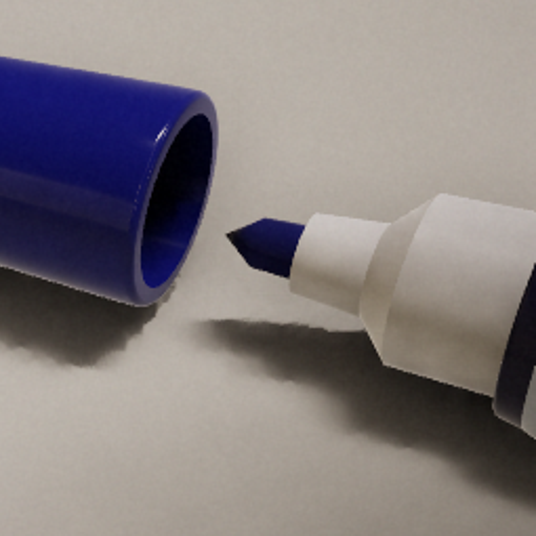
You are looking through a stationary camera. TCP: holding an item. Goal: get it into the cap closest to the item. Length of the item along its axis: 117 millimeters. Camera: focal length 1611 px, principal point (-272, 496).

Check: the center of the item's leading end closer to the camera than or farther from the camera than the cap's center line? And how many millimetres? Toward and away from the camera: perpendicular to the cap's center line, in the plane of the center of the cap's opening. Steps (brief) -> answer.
Leading end at (224, 234), cap at (177, 202)
Gap along the axis ≈ 4.8 mm
Pushed straight in, it lands at (171, 221)
Its miss has a component of 0.3 px farther from the camera
Scale that way ≈ 3.41 px/mm
Offset = 0.3 / 3.41 = 0.1 mm
=> Farther, 0.1 mm

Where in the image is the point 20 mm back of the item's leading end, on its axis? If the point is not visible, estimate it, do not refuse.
(464, 292)

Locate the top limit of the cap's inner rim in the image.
(203, 114)

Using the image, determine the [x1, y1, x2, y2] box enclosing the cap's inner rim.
[140, 114, 212, 288]

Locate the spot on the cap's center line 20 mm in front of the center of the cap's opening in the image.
(410, 257)

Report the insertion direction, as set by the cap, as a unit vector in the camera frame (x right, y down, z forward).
[-0.82, -0.31, 0.48]

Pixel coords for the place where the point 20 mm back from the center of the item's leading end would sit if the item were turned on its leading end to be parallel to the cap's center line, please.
(464, 292)
